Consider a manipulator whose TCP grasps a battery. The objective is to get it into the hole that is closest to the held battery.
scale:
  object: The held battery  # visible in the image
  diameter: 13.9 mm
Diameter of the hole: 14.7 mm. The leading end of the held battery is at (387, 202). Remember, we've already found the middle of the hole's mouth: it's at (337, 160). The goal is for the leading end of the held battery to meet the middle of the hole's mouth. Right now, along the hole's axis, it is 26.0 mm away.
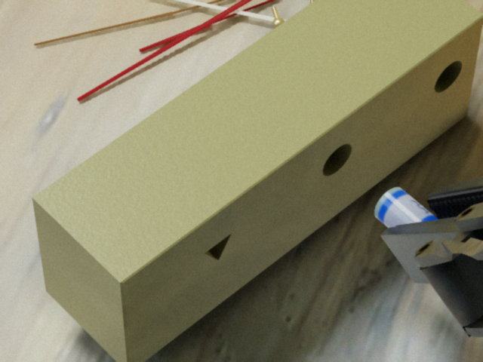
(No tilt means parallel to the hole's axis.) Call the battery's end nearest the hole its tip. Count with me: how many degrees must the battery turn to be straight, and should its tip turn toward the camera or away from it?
5.5 degrees, toward the camera.

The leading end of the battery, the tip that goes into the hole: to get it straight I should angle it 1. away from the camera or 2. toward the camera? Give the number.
2

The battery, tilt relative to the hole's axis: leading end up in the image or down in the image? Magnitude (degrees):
0.7° down

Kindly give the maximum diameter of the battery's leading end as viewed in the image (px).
39

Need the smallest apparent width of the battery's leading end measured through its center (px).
18

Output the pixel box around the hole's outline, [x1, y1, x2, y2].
[322, 143, 351, 176]

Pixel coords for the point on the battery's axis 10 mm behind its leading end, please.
(406, 217)

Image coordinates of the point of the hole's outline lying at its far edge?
(343, 165)

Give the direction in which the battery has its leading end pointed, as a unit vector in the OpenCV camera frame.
[-0.64, -0.57, 0.51]

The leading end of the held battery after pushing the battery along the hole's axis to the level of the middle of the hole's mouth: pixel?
(337, 159)

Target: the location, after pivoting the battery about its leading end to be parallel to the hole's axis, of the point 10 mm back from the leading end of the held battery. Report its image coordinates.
(407, 218)

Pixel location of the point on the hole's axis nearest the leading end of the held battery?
(387, 202)
